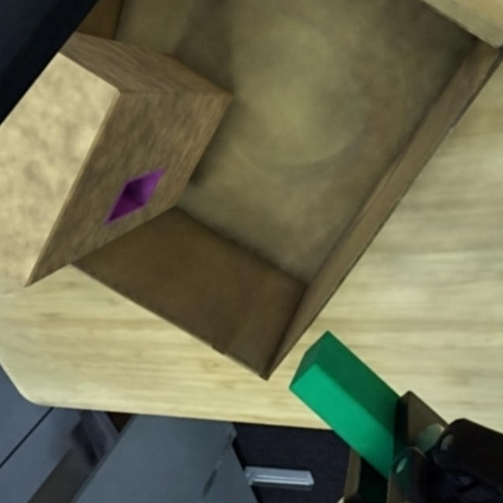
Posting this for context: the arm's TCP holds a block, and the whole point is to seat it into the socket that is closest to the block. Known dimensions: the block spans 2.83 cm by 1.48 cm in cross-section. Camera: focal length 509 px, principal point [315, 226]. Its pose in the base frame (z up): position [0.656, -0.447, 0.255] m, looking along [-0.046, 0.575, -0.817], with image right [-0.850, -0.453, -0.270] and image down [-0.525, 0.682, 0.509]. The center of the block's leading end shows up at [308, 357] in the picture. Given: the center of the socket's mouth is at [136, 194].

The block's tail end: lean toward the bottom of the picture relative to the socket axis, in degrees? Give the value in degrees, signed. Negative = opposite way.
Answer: 11
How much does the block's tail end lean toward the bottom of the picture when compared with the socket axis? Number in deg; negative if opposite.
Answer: 11
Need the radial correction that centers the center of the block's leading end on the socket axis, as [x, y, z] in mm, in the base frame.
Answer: [0.0, -14.1, -11.3]
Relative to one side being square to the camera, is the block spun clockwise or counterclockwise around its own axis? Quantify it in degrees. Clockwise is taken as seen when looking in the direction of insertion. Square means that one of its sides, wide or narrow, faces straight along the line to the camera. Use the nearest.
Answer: counterclockwise, 28 degrees
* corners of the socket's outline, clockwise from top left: [127, 183], [161, 171], [144, 204], [107, 222]
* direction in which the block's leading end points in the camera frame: [-0.74, -0.68, -0.01]
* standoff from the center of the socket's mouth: 85 mm
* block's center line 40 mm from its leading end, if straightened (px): [399, 411]
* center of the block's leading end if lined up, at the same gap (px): [334, 315]
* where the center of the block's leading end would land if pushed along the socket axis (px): [109, 236]
